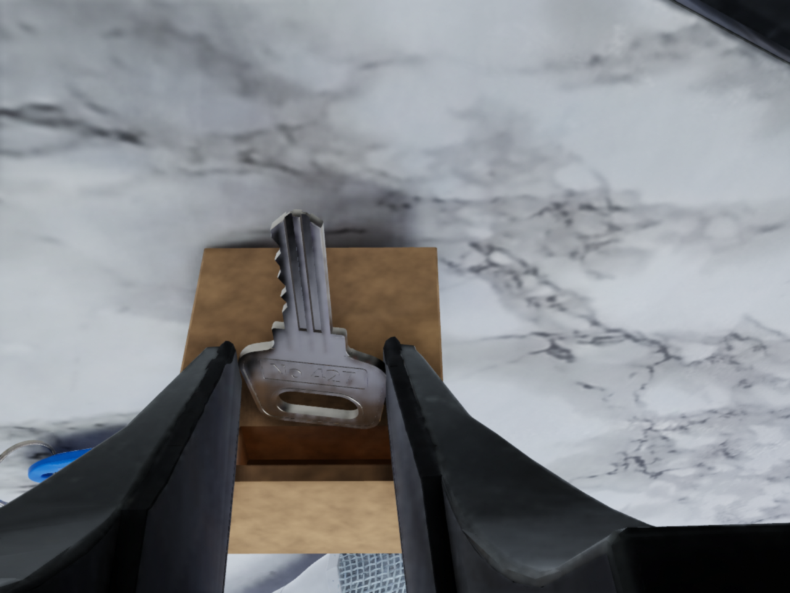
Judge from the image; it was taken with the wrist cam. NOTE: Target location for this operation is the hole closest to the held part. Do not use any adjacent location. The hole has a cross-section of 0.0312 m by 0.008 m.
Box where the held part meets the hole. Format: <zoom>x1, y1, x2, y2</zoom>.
<zoom>60, 160, 480, 580</zoom>
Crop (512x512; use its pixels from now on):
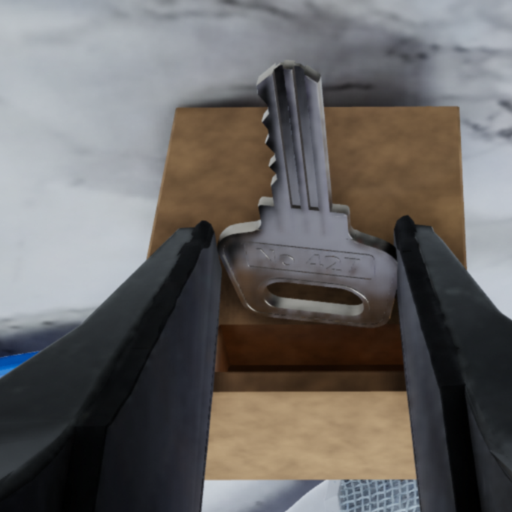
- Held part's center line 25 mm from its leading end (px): [304, 211]

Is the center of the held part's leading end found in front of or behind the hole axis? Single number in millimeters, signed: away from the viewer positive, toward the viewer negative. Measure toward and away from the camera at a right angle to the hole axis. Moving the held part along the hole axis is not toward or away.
4
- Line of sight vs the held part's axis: 34 degrees
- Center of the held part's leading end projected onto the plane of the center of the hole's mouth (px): [318, 324]

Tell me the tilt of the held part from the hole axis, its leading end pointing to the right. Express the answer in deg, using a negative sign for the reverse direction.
0

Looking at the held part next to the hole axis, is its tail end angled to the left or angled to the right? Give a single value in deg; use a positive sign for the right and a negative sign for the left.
0
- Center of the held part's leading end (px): [317, 317]
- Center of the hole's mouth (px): [318, 347]

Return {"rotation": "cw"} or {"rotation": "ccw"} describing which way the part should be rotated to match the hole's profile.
{"rotation": "ccw"}
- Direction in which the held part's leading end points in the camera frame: [0.00, 0.67, 0.75]

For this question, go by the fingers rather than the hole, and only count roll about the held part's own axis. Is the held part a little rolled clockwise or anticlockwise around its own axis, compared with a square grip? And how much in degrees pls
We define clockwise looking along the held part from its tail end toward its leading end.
11 degrees clockwise
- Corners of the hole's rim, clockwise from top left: [216, 324], [422, 323], [423, 371], [210, 371]

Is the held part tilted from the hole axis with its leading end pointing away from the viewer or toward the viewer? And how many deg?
1 degree toward
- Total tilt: 1 degree
